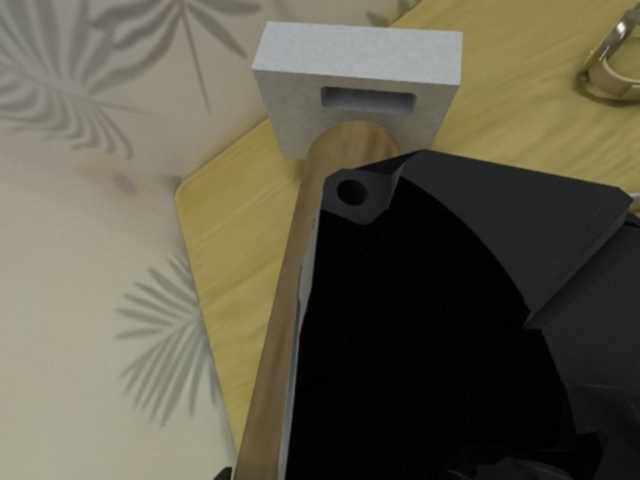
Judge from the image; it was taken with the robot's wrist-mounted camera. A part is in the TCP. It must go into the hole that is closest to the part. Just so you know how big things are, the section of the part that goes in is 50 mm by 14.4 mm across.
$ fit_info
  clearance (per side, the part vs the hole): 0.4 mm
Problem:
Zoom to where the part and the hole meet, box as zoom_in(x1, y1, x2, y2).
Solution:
zoom_in(270, 10, 450, 190)
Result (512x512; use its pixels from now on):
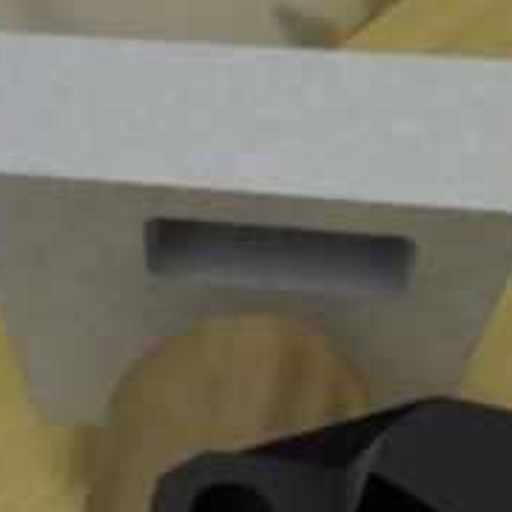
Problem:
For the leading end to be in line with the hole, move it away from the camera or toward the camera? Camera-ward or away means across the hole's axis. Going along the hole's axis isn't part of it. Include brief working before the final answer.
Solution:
Leading end at (256, 334), hole at (275, 259)
Gap along the axis ≈ 11.9 mm
Pushed straight in, it lands at (265, 285)
Its miss has a component of 27.7 px away from the camera
Scale that way ≈ 3.94 px/mm
Offset = 27.7 / 3.94 = 7.0 mm
=> toward
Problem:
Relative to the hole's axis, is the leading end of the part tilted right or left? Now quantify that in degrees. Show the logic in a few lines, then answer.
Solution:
Leading end at (256, 334)
20 mm back along its center line: (242, 422)
If it were straight, that would be at (241, 422)
The difference has a component of 0.5 px right
At about 5.37 px/mm, that's 0.5 / 5.37 = 0.1 mm
Its tail end leans asin(0.1 / 20) = 0° that way
=> 0°
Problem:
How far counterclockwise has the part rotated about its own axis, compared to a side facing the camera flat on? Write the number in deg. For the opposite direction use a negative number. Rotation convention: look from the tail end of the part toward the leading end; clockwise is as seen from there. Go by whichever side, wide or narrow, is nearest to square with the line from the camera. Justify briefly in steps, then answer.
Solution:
Across its leading end, its midline runs from (212, 331) to (301, 338)
Square to the camera, that would run from (212, 328) to (301, 341)
So it's rolled about 6° counterclockwise
=> 6
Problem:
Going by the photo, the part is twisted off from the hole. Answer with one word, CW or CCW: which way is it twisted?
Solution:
CCW
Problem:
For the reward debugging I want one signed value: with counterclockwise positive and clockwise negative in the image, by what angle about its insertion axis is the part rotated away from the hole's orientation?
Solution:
2°
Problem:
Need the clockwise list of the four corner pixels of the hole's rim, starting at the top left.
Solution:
(141, 215), (422, 238), (402, 300), (147, 277)
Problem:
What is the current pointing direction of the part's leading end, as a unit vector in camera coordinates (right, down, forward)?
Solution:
[0.18, -0.94, 0.30]
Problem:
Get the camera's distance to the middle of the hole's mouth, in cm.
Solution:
17.4 cm
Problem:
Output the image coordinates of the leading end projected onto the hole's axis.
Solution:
(266, 309)
